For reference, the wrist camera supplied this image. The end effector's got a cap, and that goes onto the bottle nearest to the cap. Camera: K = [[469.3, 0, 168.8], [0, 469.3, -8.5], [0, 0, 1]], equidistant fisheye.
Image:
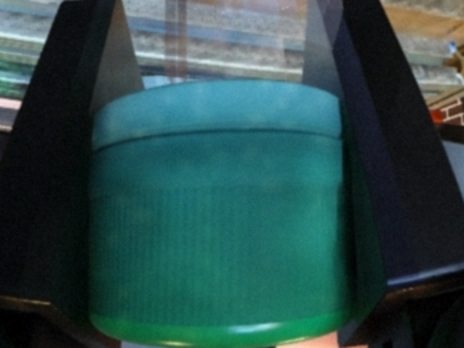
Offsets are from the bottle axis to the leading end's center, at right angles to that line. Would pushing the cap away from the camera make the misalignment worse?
No
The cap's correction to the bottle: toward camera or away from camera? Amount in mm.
Away from camera, 2 mm.
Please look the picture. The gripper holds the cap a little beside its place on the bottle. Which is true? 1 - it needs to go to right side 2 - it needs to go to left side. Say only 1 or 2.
1
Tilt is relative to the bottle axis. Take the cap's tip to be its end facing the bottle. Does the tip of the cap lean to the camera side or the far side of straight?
It leans to the far side, by 3°.
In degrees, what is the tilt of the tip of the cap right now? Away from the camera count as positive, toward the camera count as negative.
+3°
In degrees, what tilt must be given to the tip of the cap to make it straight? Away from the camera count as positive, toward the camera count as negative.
-3°
